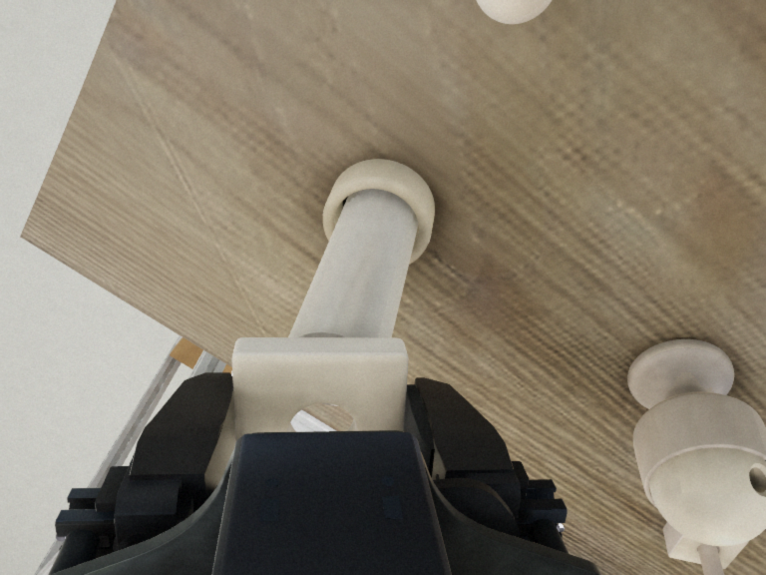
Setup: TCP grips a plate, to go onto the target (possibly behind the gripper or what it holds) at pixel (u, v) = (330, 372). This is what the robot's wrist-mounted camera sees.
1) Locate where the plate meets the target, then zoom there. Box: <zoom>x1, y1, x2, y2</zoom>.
<zoom>150, 240, 450, 540</zoom>
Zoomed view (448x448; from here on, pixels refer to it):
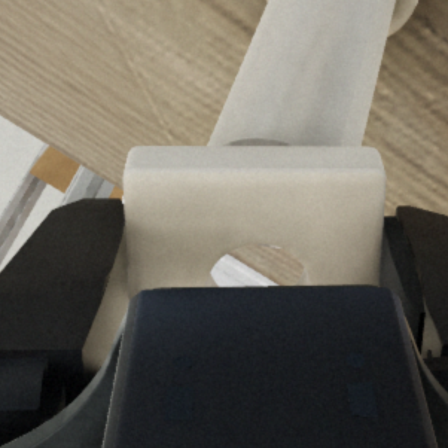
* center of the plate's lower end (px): [255, 256]
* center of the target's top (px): [269, 198]
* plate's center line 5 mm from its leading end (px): [255, 272]
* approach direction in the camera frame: [0.15, -0.60, 0.78]
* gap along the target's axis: 12.7 mm
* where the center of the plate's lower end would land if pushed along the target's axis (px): [270, 206]
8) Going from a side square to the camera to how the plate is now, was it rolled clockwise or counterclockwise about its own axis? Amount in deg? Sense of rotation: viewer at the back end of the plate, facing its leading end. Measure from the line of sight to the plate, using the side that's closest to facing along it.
1.6° clockwise
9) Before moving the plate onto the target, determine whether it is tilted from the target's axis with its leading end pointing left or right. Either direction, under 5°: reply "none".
left
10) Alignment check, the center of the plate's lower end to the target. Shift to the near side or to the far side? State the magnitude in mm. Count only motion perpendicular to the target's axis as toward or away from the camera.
2.1 mm to the near side
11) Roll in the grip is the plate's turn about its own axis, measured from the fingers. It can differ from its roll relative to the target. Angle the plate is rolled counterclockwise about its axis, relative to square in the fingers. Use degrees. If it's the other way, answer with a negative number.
0.9
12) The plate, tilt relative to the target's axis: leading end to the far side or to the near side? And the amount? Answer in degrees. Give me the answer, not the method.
19.1° to the far side
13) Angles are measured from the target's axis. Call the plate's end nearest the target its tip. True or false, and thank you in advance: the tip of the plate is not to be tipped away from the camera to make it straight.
True
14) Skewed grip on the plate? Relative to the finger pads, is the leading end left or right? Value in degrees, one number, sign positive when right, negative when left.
0.0
